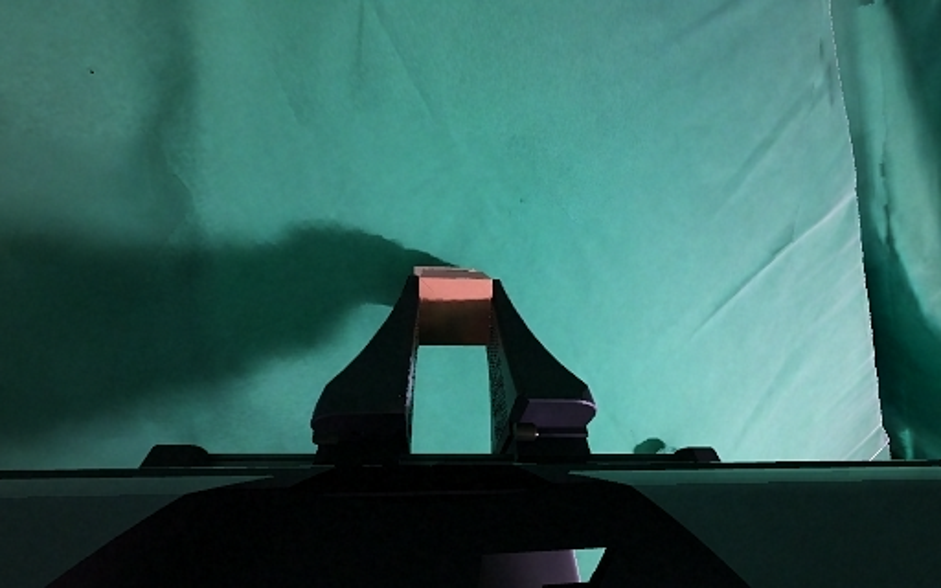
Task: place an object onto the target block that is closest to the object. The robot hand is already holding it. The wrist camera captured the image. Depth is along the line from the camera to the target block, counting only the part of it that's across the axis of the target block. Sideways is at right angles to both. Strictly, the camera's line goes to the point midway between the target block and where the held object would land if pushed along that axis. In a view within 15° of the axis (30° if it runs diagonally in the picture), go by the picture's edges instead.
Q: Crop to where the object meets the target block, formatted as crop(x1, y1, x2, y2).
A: crop(360, 210, 550, 400)
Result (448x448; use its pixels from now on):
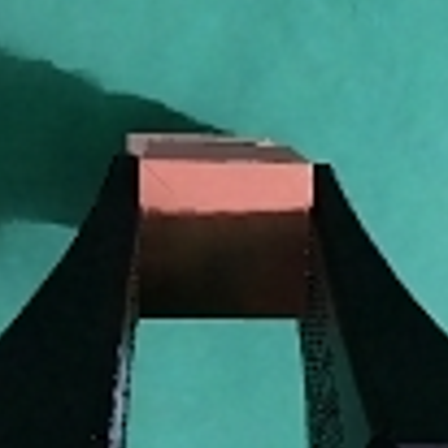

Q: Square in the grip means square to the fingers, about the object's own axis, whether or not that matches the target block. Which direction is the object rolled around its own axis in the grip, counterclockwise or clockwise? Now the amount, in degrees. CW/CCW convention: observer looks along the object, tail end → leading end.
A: Counterclockwise, 1.5°

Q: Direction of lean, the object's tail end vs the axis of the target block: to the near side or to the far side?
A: Near side

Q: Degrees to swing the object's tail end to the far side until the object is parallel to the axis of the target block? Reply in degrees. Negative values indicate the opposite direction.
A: 9.7
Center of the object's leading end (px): (218, 208)
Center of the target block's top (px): (212, 206)
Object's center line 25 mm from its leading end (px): (223, 236)
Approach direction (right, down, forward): [-0.32, -0.14, 0.94]
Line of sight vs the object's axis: 12.1°
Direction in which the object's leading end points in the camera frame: [-0.10, -0.19, 0.98]

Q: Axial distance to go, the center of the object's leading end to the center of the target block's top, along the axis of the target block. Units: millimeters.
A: Can't tell exactly from this far: about 0 to 12 mm. A closer look would help.
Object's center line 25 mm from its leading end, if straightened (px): (253, 229)
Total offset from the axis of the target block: 0.1 mm
